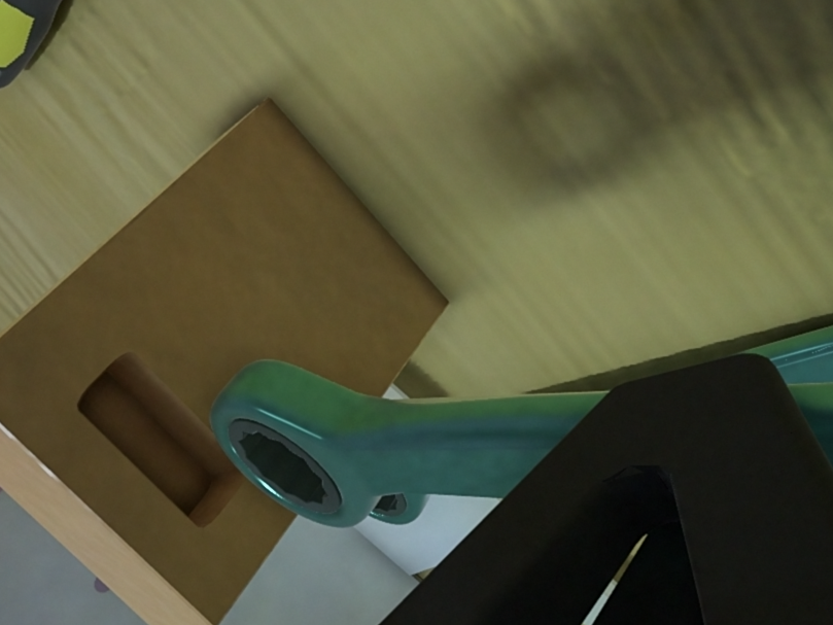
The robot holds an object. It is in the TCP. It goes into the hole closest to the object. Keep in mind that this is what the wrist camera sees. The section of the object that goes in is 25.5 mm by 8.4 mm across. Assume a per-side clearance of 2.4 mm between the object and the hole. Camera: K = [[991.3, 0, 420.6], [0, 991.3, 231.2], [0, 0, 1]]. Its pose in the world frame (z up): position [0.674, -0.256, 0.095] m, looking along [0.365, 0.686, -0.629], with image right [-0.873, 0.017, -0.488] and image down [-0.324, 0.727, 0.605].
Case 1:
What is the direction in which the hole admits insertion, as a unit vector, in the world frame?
[0.70, 0.72, 0.00]
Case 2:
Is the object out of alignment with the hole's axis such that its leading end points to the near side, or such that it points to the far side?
Near side
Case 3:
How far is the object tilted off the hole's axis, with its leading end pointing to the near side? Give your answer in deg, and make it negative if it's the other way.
2
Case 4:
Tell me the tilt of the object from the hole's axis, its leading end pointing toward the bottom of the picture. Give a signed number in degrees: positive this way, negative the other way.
-9
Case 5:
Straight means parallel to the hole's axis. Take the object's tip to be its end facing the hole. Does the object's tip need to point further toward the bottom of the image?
Yes
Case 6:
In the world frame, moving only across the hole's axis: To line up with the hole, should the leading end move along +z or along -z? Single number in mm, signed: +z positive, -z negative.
-2.1
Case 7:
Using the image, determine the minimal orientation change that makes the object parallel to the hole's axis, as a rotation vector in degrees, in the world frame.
[2, -2, 8]
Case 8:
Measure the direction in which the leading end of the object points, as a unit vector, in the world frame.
[0.79, 0.61, -0.05]
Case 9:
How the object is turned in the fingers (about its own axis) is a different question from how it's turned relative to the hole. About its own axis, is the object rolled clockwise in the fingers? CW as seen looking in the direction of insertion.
No
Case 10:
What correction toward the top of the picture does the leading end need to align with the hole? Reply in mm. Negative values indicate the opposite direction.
4.5
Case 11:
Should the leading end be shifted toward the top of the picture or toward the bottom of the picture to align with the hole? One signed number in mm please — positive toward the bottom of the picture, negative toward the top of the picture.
-4.5
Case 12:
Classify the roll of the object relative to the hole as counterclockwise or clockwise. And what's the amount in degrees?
Counterclockwise, 1°
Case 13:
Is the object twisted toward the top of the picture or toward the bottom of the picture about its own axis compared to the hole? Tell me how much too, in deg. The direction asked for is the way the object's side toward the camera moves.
Down, 1°
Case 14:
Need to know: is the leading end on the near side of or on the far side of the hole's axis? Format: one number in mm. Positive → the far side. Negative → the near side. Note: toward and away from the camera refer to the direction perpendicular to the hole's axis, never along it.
0.3
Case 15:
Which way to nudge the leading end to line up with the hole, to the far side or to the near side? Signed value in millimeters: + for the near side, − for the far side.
0.3
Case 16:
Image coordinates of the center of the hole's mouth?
(165, 439)
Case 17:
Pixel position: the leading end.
(250, 444)
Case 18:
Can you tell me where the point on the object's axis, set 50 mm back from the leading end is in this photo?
(499, 447)
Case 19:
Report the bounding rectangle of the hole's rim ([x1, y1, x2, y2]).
[71, 346, 252, 533]
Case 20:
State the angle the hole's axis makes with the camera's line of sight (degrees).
24°
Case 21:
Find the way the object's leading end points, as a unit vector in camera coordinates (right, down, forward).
[-0.65, 0.15, 0.74]
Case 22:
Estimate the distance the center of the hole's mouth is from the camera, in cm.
17.1 cm
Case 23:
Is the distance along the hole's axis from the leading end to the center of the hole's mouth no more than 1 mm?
No
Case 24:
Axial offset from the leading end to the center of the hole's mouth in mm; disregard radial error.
26.3 mm
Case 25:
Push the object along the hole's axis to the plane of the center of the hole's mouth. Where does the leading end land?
(174, 465)
